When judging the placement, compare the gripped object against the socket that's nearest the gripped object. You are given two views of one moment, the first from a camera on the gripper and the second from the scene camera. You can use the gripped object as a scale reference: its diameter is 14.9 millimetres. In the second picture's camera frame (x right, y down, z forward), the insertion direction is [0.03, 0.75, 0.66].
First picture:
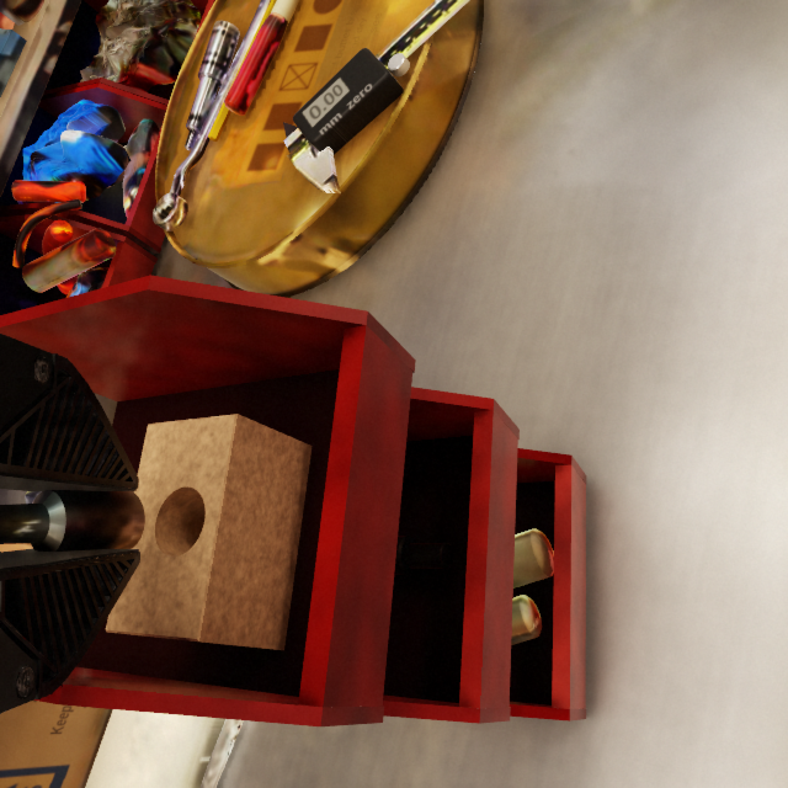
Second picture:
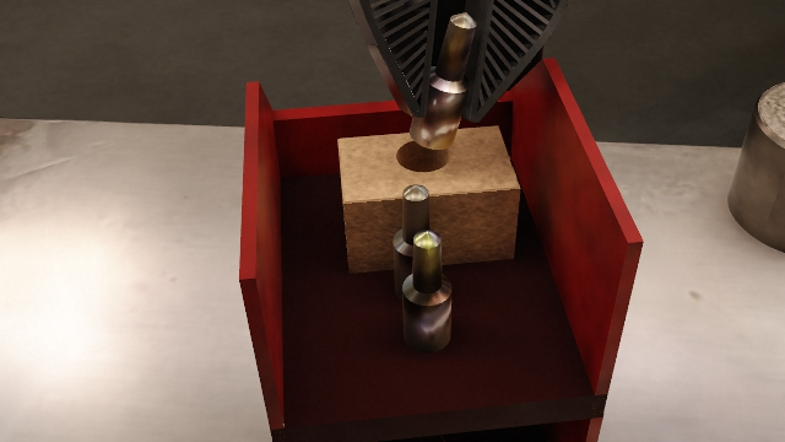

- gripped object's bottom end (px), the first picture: (125, 520)
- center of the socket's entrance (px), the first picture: (179, 521)
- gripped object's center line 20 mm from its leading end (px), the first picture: (53, 522)
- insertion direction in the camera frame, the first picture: [0.54, 0.32, 0.78]
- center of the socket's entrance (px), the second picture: (423, 155)
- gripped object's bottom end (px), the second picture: (431, 135)
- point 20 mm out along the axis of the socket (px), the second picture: (423, 106)
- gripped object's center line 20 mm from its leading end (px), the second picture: (446, 83)
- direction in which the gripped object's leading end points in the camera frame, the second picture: [-0.19, 0.74, 0.64]
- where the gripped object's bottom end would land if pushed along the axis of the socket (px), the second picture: (431, 165)
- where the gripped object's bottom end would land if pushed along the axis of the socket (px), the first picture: (162, 529)
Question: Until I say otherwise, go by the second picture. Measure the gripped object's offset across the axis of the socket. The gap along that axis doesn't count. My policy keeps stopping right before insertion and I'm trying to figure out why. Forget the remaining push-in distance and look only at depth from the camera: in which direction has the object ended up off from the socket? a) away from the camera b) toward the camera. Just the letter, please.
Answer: b
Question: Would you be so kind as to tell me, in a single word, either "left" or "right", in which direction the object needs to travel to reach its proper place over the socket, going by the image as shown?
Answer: left
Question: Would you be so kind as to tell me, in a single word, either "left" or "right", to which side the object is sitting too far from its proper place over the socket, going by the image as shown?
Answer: right
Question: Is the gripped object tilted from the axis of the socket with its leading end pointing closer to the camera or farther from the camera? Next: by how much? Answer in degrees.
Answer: 1° closer
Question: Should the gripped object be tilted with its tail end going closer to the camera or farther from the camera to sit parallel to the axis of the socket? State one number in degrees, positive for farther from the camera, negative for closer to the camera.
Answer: -1
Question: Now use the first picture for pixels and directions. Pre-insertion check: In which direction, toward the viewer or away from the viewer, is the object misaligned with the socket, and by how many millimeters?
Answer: Away from the viewer, 5.4 mm
